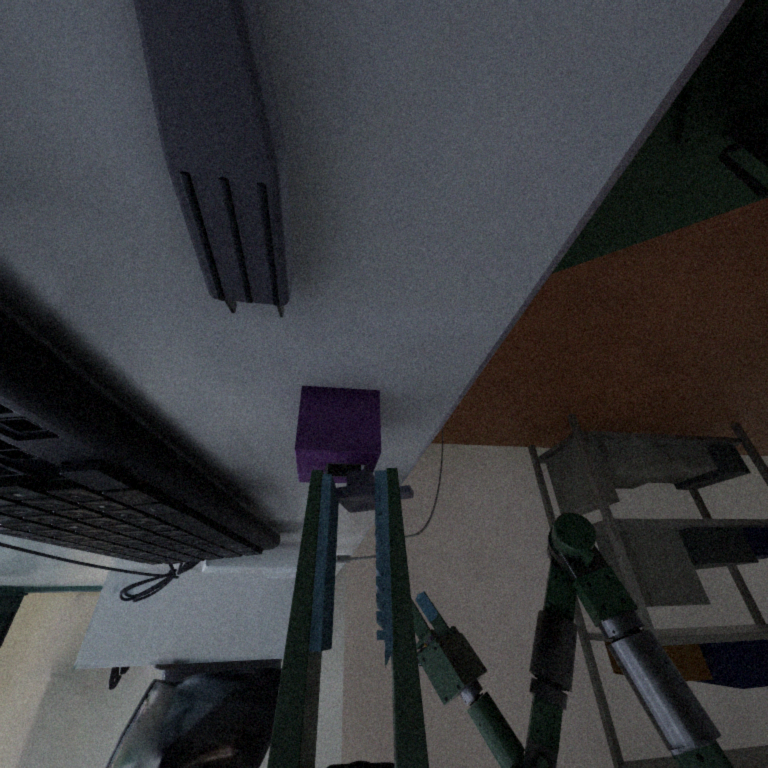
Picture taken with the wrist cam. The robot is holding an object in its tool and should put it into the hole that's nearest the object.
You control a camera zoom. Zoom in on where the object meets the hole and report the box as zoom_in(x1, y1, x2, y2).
zoom_in(300, 420, 410, 530)
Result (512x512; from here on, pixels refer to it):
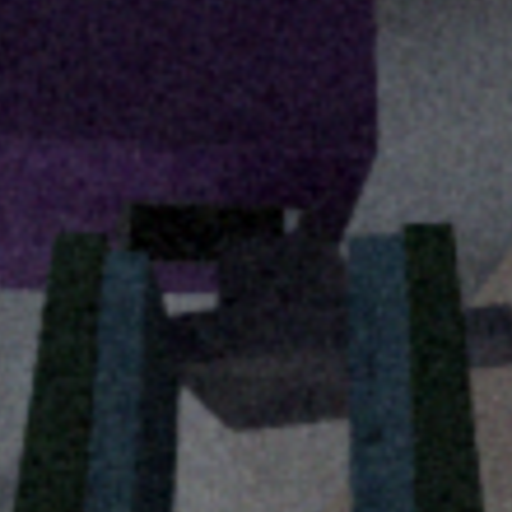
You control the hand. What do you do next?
Tilt the object's tail end 6° further from the camera, pivoting on its leading end. Twist it 24° clockwise, as seen from its tail end. Move the object 6 mm to the left. Then slide it straight in.
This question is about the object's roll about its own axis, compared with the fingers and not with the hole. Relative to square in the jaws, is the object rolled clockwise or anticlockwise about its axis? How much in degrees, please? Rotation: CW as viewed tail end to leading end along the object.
anticlockwise, 15°
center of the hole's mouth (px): [211, 235]
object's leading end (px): [286, 256]
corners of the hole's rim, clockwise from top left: [131, 204], [301, 209], [283, 263], [126, 259]
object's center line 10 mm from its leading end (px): [285, 374]
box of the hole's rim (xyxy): [126, 204, 301, 263]
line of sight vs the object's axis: 65°
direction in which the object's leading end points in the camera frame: [-0.03, -0.78, 0.63]
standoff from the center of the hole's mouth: 2 mm
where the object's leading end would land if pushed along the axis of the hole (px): [286, 235]
